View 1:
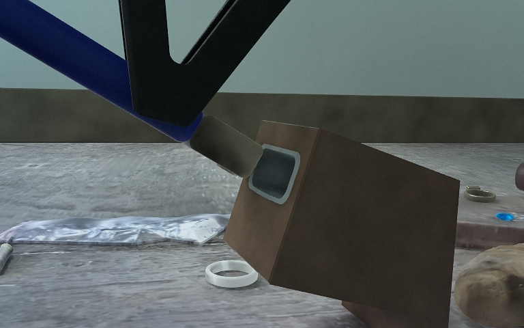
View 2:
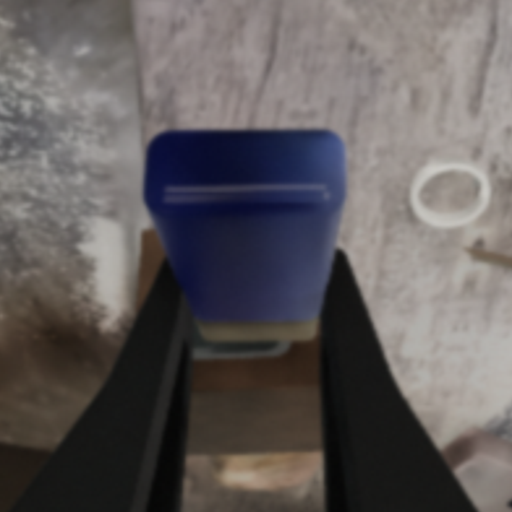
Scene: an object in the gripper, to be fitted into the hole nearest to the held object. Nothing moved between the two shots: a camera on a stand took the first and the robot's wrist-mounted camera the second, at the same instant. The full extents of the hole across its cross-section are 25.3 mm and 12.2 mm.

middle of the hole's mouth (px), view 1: (271, 172)
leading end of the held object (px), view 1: (247, 161)
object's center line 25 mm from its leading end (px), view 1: (173, 117)
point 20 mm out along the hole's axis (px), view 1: (206, 151)
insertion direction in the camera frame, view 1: [0.88, 0.28, 0.38]
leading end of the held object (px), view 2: (259, 317)
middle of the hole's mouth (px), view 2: (221, 327)
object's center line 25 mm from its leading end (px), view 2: (258, 285)
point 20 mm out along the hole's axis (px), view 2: (206, 283)
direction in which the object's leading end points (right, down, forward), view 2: [0.02, 0.38, 0.93]
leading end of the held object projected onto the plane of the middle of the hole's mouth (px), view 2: (261, 327)
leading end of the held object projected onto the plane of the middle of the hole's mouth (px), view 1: (261, 166)
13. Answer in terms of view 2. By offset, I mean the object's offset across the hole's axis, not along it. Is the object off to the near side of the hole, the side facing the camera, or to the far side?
near
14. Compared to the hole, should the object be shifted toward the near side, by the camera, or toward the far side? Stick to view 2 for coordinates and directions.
Toward the far side, 3 mm.
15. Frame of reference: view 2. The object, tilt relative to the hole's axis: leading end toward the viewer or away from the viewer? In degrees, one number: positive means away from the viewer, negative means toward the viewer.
13
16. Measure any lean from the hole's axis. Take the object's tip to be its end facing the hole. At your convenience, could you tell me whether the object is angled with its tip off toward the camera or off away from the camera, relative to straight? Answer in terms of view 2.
Away
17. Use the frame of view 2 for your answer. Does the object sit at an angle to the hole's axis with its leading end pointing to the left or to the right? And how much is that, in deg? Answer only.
2° left
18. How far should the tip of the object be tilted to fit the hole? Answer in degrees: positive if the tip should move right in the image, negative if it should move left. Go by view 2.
+2°
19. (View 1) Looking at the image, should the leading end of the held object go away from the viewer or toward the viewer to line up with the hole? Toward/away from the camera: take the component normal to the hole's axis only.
toward
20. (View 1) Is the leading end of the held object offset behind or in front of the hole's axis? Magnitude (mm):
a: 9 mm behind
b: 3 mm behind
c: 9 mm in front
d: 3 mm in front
a
